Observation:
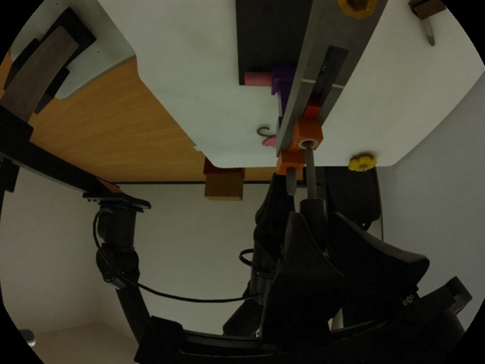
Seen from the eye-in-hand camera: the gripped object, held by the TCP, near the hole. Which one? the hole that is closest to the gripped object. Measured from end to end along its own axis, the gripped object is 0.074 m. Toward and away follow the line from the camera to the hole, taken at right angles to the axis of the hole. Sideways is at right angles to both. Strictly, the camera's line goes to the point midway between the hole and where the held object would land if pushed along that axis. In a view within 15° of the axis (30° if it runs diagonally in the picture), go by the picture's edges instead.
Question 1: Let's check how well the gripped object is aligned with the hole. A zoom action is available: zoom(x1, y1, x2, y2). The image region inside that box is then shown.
zoom(260, 110, 360, 210)
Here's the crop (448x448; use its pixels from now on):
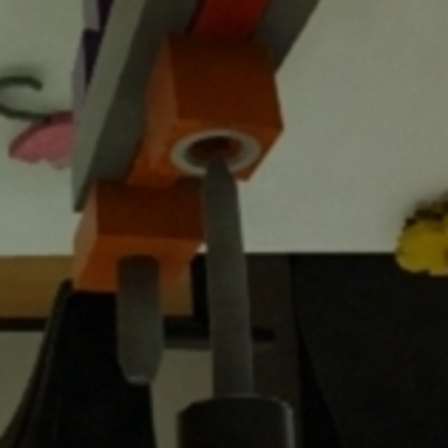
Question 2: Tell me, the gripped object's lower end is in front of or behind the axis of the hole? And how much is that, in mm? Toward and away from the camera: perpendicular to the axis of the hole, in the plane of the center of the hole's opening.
2.1 mm in front
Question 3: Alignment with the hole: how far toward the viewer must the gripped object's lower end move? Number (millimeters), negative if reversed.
-2.1
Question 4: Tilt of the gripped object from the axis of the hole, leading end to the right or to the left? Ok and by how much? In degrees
0°
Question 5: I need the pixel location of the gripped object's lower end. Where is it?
(216, 158)
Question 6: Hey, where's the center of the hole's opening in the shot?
(215, 153)
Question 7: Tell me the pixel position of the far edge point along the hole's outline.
(217, 167)
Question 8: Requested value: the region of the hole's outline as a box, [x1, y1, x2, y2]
[185, 137, 246, 167]
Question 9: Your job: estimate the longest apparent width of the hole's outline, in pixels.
61
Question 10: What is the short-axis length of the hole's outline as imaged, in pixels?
29
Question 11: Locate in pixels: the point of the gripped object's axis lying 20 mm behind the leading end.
(226, 275)
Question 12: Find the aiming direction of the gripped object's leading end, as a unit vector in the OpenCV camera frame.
[0.05, -0.96, 0.29]
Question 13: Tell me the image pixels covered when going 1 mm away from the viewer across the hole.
2.9
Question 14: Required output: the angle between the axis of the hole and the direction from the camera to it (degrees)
61
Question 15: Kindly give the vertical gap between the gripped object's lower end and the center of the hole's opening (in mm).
2.1
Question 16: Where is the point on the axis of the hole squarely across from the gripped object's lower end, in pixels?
(217, 164)
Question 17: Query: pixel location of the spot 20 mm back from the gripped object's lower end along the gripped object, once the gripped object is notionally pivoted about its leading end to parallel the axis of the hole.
(227, 274)
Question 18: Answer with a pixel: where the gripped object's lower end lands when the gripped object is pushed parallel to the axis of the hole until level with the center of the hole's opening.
(215, 146)
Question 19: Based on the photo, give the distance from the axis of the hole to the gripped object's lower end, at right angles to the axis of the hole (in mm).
2.1
